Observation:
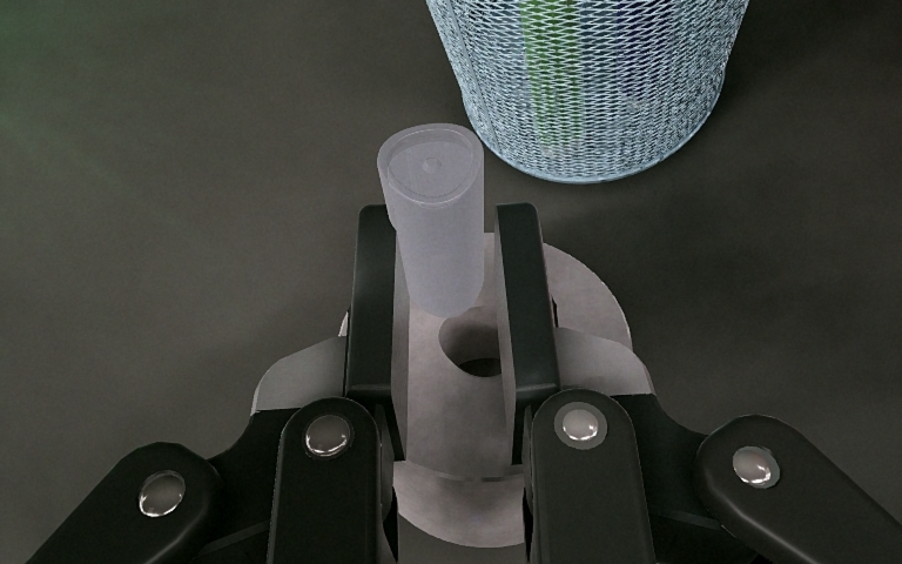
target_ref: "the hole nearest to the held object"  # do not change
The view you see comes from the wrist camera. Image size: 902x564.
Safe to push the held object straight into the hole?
Not yet. Swing the held object's tail end 8.6° away from the camera, pivoting on its leading end. Shift the held object 6.6 mm right and 2.6 mm towards the camera. Then guide it straight in.
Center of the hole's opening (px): (482, 338)
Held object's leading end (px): (444, 281)
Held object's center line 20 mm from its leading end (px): (437, 218)
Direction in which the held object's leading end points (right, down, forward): [0.05, 0.51, 0.86]
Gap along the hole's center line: 16.2 mm
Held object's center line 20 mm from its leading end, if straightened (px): (436, 204)
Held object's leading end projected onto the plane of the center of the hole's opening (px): (449, 330)
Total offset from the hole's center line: 7.0 mm
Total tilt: 8.6°
